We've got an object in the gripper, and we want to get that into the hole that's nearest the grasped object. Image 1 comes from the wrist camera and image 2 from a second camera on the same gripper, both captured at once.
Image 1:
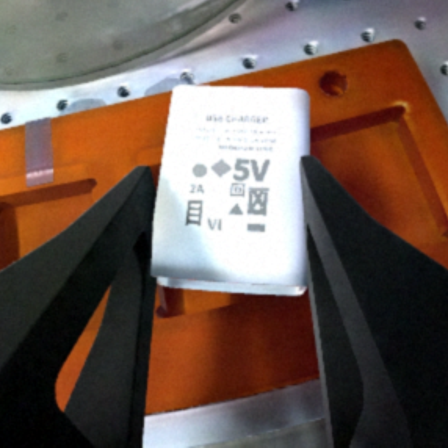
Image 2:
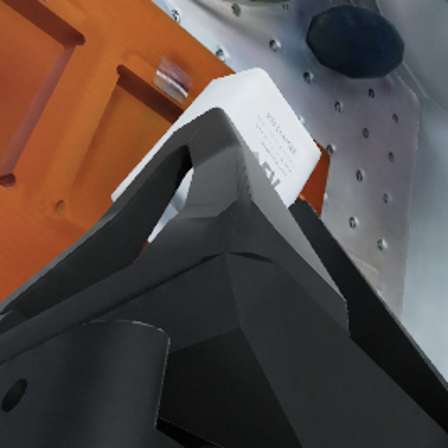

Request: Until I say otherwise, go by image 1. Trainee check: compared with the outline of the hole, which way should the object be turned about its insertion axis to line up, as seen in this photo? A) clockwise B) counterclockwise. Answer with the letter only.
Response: B
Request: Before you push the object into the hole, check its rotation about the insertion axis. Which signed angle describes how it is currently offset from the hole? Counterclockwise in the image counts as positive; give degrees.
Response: -18°
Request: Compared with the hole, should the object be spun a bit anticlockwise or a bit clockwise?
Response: anticlockwise
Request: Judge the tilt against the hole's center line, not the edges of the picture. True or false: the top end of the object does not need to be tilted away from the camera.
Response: False
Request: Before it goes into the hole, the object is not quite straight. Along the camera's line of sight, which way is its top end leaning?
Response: Toward the camera
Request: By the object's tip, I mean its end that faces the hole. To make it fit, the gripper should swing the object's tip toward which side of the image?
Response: Left
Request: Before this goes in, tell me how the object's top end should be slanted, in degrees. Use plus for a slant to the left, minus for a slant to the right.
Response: -2°
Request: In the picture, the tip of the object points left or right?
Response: right
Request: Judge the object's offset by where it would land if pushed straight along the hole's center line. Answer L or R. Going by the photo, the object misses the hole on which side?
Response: R
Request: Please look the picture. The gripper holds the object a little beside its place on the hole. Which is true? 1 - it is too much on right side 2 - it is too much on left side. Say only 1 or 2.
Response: 1
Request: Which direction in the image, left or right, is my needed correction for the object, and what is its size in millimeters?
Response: Left, 9.3 mm
